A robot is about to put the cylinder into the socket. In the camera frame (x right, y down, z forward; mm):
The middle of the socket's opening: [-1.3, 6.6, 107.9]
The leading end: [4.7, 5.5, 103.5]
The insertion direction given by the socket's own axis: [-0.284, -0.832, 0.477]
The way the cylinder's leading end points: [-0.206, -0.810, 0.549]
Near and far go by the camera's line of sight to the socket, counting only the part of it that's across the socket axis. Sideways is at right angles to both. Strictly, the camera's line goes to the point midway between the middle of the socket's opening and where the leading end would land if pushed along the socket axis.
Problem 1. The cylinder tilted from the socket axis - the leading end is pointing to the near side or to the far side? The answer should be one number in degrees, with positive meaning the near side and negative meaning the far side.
-5
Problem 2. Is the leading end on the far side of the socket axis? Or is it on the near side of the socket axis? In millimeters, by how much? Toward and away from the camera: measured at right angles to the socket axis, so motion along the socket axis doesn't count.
3 mm to the near side
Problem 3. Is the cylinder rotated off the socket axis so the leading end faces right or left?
Right
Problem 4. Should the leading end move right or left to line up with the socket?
Left
